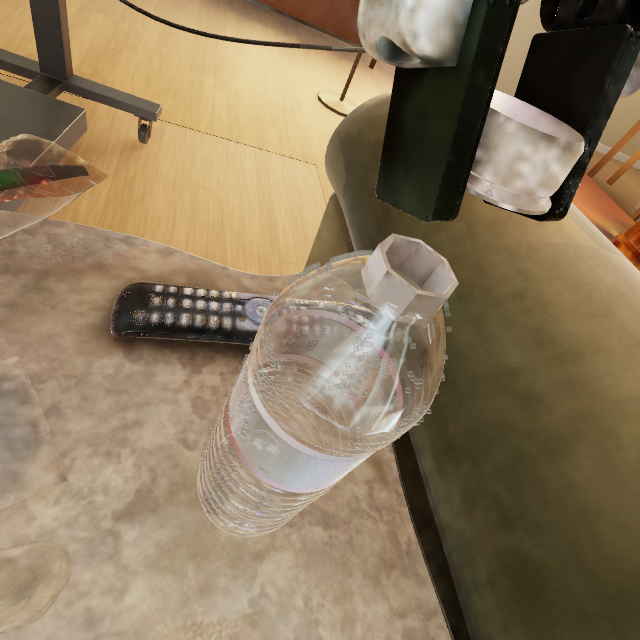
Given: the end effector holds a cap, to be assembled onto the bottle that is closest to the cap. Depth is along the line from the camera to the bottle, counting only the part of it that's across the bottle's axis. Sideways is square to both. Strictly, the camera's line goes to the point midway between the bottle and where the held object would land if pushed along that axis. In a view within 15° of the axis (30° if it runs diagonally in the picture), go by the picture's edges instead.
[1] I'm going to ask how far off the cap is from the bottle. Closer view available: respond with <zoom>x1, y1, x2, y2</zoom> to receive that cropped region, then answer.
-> <zoom>310, 40, 600, 330</zoom>
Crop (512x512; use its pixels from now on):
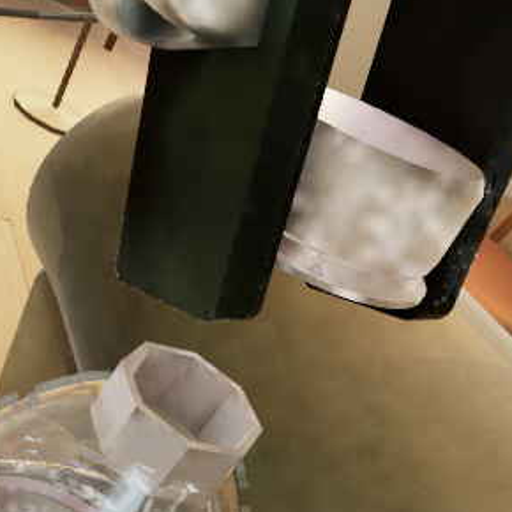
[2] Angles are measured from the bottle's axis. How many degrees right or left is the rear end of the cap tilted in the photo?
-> 6° left.
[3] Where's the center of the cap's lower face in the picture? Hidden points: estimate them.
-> (309, 242)
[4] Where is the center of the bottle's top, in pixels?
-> (192, 396)
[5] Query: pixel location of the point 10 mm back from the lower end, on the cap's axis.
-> (358, 163)
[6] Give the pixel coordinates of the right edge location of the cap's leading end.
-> (421, 300)
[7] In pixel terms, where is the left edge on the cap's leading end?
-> (205, 187)
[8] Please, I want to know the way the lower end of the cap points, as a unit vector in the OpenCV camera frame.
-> [-0.29, 0.68, 0.67]
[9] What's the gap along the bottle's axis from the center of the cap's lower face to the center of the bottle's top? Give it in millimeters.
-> 27.1 mm
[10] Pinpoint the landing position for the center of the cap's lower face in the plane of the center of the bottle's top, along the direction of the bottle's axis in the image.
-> (193, 394)
